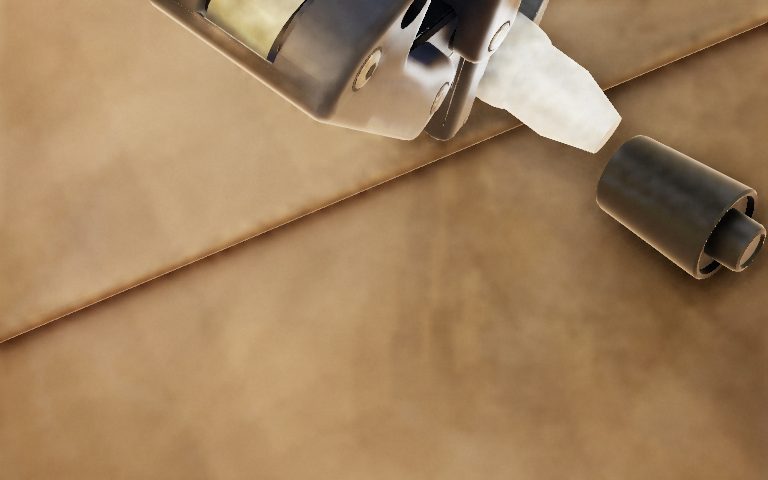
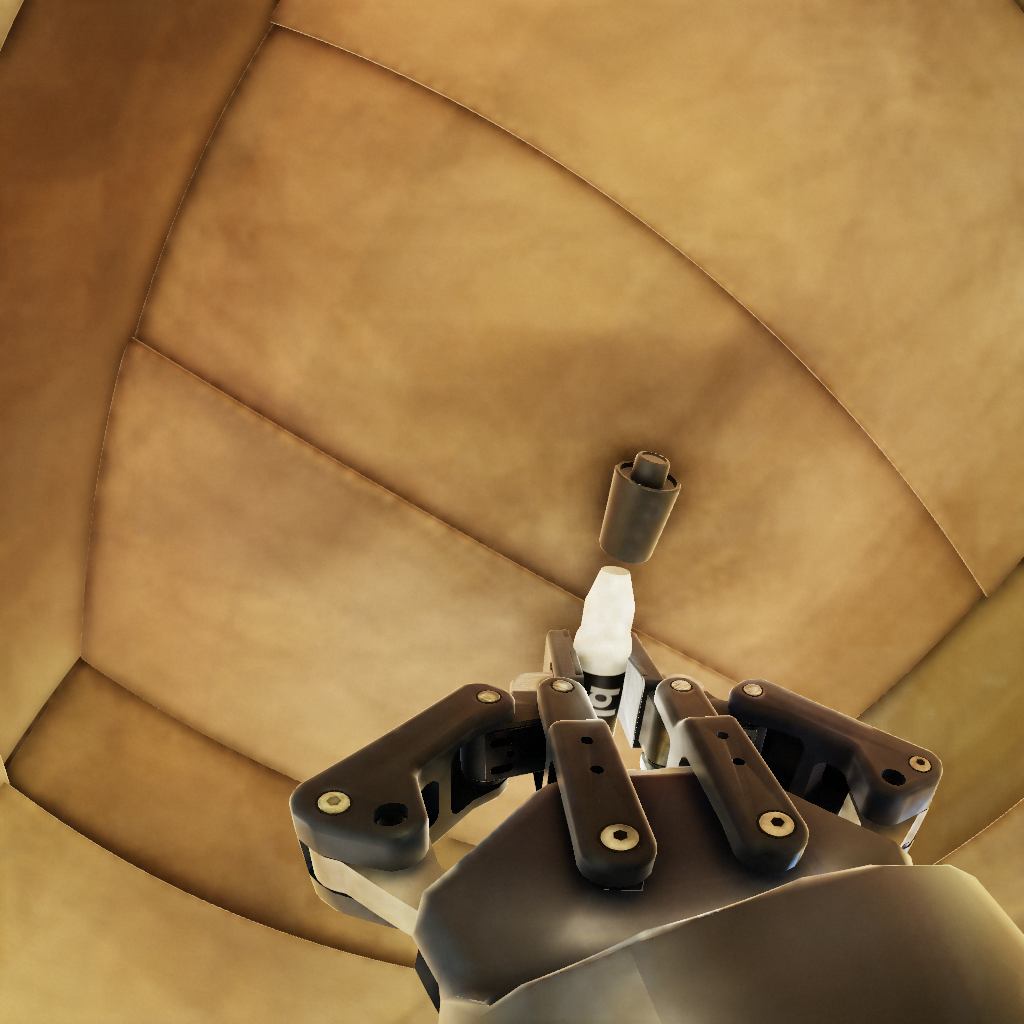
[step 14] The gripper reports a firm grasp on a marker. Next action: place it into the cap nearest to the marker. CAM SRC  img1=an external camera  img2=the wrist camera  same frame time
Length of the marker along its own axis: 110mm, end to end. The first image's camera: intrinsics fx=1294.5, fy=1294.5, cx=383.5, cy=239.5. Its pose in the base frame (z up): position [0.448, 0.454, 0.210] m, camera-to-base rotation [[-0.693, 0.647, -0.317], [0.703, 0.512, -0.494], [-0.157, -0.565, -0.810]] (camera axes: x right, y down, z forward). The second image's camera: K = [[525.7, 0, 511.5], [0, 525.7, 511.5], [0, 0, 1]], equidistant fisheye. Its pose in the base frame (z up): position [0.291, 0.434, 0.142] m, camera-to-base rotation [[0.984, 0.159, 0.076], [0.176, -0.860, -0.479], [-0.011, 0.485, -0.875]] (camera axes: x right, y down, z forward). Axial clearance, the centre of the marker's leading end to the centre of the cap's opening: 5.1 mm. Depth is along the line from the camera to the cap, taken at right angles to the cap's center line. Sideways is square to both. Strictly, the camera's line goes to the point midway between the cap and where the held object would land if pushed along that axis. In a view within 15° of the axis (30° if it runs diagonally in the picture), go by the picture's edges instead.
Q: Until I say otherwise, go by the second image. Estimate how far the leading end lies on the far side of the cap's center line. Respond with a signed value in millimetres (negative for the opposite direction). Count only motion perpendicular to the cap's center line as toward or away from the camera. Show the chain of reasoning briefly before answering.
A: The second image: leading end at (615, 570), cap at (625, 547)
The first image: leading end at (607, 135), cap at (622, 171)
Let g be the gap along the axis, d the offset away from the second image's camera, and s the offset to the right in the second image
s ≈ -0.4 mm
In the second image it looks 6.9 mm out along the axis: 0.87 g - 0.49 d = 6.9
In the first image it looks -4.1 mm across the axis (down is positive): 0.77 d + 0.64 s = -4.1
Solving: g = 5.1 mm, d = -5.0 mm
So: -5.0
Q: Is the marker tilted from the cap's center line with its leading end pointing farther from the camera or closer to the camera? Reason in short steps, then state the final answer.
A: Leading end at (615, 570)
30 mm back along its center line: (599, 665)
If it were straight, that would be at (587, 648)
The difference has a component of 16.4 px closer to the camera
At about 2.17 px/mm, that's 16.4 / 2.17 = 7.6 mm
Its rear end leans asin(7.6 / 30) = 15° that way, so its leading end points farther from the camera
So: Farther
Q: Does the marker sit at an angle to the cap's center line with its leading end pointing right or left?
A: Left
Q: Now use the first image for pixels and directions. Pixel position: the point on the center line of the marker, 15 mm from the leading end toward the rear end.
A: (542, 87)
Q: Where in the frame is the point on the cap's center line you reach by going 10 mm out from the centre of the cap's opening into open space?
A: (580, 145)
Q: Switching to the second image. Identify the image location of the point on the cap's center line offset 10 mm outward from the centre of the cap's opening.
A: (615, 576)
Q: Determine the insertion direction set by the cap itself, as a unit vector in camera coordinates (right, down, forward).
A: [0.18, -0.86, -0.48]
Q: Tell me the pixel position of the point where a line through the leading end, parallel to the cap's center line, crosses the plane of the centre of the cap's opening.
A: (620, 555)
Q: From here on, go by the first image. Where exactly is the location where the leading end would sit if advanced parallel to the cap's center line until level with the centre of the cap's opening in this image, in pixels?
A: (630, 148)
